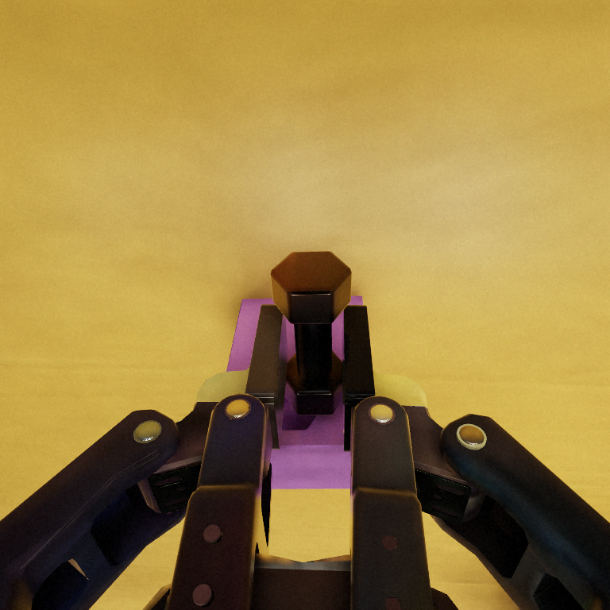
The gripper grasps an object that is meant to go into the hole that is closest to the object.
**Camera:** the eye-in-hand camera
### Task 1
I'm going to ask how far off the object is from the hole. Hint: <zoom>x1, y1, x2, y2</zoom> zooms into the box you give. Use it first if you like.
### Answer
<zoom>230, 210, 470, 450</zoom>
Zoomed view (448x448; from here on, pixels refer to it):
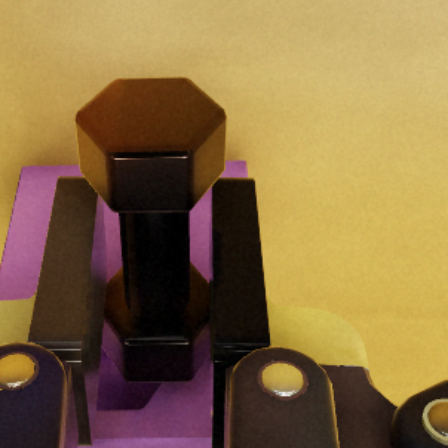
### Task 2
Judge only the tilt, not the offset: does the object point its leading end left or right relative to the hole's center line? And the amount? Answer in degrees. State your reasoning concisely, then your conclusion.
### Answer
Leading end at (159, 343)
30 mm back along its center line: (154, 214)
If it were straight, that would be at (150, 214)
The difference has a component of 3.6 px right
At about 6.52 px/mm, that's 3.6 / 6.52 = 0.6 mm
Its tail end leans asin(0.6 / 30) = 1° that way, so its leading end points left
Answer: left, 1 degree
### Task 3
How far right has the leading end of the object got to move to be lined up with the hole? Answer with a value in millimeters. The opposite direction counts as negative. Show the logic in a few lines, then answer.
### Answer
Leading end at (159, 343), hole at (105, 352)
Gap along the axis ≈ 1.5 mm
Pushed straight in, it lands at (159, 349)
Its miss has a component of 54.3 px right
Scale that way ≈ 5.69 px/mm
Offset = 54.3 / 5.69 = 9.5 mm
Answer: -9.5
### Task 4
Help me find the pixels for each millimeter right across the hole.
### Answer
5.7
